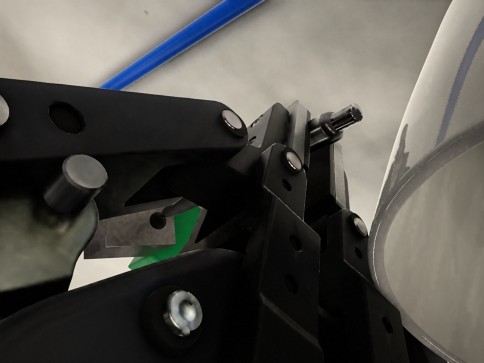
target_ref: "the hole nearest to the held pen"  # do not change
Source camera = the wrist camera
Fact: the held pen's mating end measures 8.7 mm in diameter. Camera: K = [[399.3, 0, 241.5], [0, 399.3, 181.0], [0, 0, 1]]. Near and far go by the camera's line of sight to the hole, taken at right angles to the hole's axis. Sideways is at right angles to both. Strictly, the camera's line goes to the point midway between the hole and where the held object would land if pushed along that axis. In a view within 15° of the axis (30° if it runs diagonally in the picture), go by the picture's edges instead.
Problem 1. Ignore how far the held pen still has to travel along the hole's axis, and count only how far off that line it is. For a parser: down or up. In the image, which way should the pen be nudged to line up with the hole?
down
